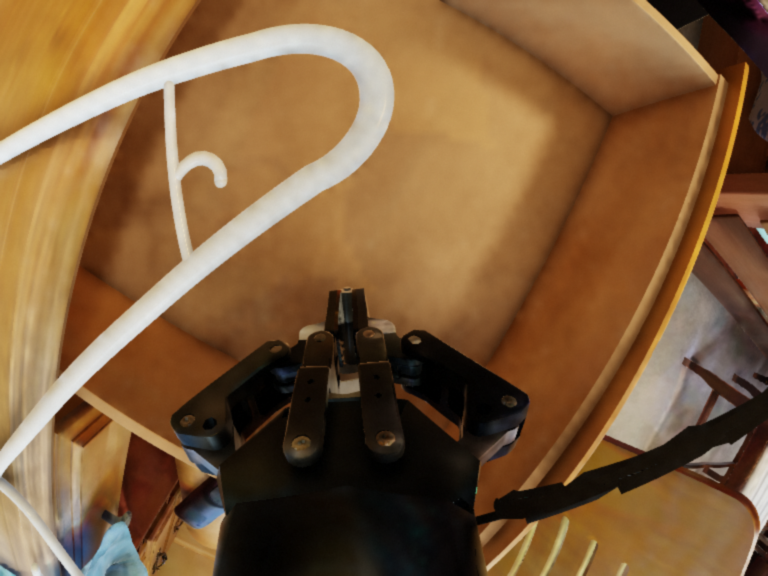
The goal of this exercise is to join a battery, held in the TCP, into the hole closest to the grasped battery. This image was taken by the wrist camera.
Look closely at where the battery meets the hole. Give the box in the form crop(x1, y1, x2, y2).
crop(290, 280, 400, 390)
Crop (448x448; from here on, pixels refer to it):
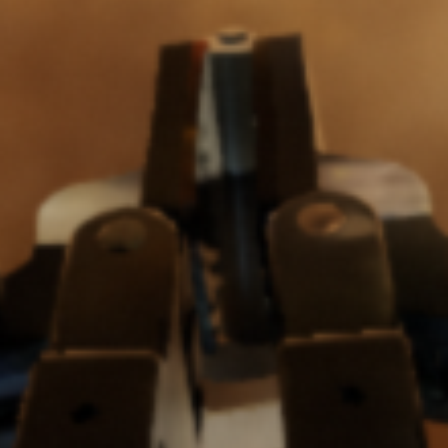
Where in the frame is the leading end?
(258, 333)
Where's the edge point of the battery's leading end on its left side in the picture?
(220, 336)
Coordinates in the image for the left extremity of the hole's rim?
(185, 364)
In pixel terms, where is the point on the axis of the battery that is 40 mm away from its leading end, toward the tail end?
(235, 60)
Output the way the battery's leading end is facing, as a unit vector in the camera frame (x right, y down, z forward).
[0.05, 0.96, 0.29]
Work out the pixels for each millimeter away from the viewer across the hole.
2.7
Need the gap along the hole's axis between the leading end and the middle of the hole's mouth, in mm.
3.0 mm
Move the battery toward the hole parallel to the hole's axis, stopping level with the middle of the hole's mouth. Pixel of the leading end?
(259, 353)
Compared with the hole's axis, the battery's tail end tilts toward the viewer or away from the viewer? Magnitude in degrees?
Toward, 6°
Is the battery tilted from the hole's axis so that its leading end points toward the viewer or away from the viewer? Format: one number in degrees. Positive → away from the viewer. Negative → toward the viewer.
6
